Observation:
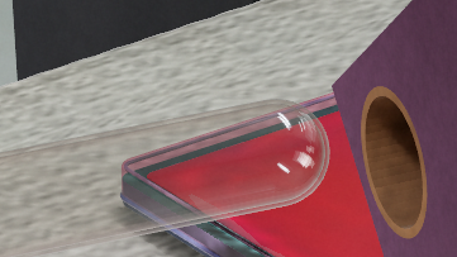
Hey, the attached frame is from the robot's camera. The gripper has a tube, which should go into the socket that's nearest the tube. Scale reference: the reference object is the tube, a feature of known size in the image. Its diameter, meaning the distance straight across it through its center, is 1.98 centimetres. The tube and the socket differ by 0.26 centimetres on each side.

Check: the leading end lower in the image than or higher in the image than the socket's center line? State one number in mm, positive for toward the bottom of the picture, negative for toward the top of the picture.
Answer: -6.2
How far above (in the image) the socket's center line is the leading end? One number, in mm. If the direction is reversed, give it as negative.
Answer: +6.2
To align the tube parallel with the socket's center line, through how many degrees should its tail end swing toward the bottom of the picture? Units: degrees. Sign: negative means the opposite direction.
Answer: +1
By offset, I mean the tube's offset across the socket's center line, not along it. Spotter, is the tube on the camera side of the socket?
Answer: Yes
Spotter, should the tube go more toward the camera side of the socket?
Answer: No
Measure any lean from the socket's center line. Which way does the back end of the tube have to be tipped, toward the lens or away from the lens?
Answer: Toward the lens
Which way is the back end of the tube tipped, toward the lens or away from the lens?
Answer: Away from the lens
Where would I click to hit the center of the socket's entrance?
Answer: [393, 162]
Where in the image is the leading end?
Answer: [327, 142]
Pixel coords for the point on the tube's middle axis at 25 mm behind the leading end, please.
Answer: [196, 168]
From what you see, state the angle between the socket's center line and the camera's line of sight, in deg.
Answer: 68
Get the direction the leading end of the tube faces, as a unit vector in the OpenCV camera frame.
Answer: [0.96, -0.20, 0.21]
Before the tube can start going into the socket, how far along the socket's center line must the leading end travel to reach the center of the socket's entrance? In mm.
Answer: 12.7 mm
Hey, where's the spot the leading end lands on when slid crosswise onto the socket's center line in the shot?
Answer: [331, 176]
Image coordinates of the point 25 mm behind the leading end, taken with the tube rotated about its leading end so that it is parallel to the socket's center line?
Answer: [201, 169]
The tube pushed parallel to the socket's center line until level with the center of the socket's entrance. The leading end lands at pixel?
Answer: [389, 129]
